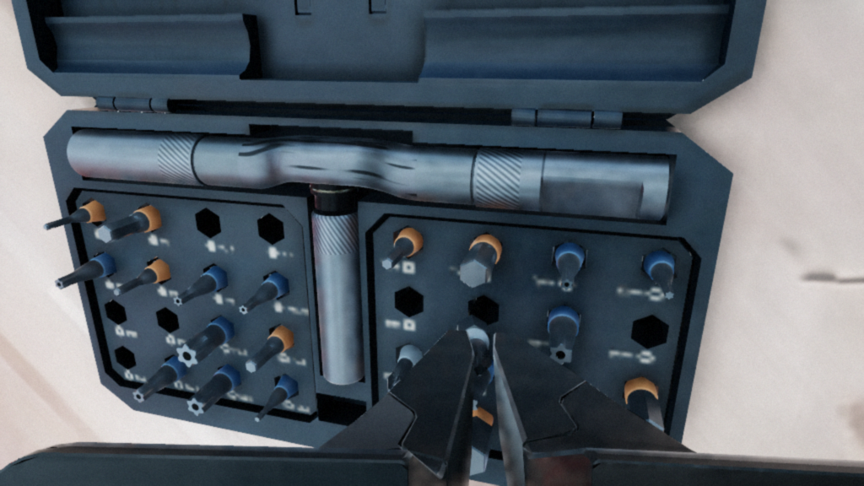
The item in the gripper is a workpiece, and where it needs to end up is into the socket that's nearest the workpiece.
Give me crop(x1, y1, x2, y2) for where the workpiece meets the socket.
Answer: crop(370, 290, 540, 460)
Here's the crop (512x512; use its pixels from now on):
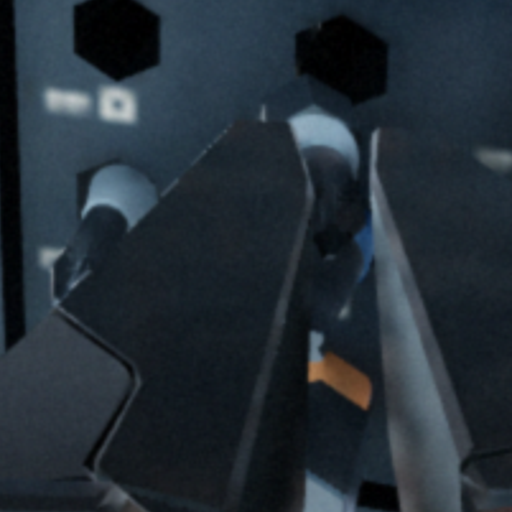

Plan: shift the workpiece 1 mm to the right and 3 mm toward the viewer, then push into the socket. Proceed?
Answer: Not yet. Swing the workpiece's tail end 9.4° to the left and 17.2° away from the viewer, pivoting on its leading end. Then make that move, and guide it straight in.

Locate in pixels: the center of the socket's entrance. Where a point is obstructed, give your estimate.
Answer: (341, 63)

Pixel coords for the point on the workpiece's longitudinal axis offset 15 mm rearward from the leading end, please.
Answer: (318, 182)

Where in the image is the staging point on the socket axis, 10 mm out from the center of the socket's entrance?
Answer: (316, 124)

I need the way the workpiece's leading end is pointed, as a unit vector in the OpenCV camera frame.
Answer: [0.01, -0.11, 0.99]

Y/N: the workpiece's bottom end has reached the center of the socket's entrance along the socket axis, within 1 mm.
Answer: no

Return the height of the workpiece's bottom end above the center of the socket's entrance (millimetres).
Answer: 5 mm

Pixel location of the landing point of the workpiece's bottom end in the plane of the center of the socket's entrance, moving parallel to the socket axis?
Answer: (318, 86)
